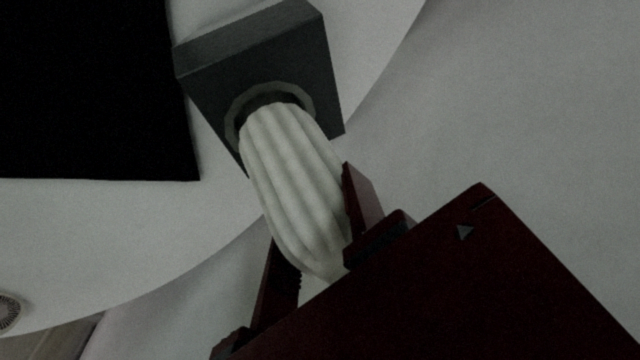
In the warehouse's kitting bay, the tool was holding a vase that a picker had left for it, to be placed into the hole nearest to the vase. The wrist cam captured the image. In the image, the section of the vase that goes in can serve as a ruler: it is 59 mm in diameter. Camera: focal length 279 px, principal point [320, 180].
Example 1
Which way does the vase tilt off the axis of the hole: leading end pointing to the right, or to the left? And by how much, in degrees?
2° left
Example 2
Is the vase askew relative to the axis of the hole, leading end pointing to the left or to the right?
left
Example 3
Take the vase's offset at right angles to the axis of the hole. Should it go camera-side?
No.
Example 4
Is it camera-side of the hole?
Yes.
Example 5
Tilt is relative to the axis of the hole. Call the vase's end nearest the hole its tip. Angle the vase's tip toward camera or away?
away
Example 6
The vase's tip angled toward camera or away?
toward
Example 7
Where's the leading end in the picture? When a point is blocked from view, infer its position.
[271, 126]
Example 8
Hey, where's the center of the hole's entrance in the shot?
[272, 124]
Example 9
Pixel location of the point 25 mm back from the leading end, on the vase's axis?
[284, 150]
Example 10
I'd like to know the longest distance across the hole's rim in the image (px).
76
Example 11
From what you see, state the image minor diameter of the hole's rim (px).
61
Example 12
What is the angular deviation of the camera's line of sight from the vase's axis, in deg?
48
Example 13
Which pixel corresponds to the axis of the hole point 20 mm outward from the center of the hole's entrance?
[280, 140]
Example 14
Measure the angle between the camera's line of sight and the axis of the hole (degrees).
39
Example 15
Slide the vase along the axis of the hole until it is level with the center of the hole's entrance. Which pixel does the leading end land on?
[268, 121]
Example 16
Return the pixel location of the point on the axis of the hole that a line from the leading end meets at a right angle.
[274, 130]
